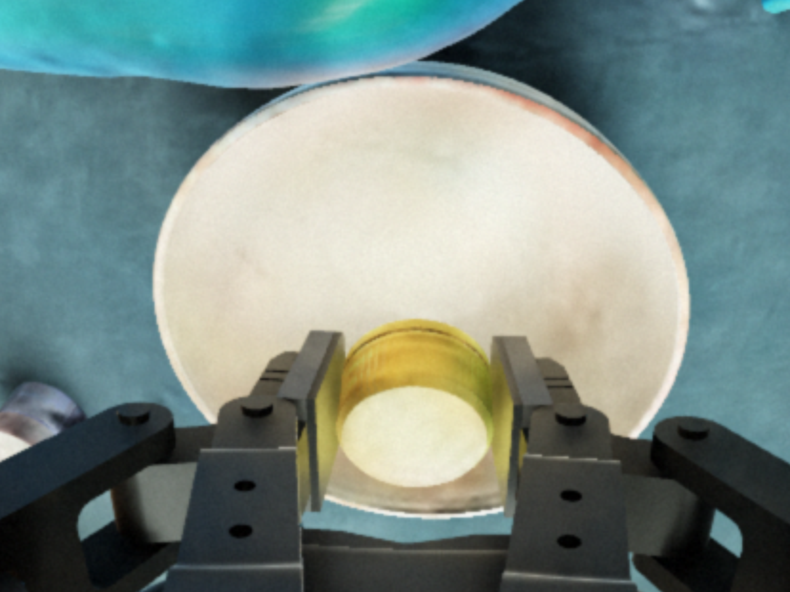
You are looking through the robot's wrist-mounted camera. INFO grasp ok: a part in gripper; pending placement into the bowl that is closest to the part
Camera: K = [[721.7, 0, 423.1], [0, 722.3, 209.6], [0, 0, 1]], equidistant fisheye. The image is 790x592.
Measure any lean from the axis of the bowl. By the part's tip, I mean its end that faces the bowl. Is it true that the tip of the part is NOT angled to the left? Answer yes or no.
no
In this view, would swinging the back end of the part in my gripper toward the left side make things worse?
No
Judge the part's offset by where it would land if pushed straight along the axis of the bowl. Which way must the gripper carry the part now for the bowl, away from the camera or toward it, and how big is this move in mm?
Toward the camera, 7.4 mm.
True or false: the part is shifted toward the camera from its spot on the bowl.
False
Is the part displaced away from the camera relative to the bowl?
Yes
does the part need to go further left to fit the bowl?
yes
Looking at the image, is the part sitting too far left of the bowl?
No
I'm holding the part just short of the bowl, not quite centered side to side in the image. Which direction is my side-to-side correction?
Leftward.
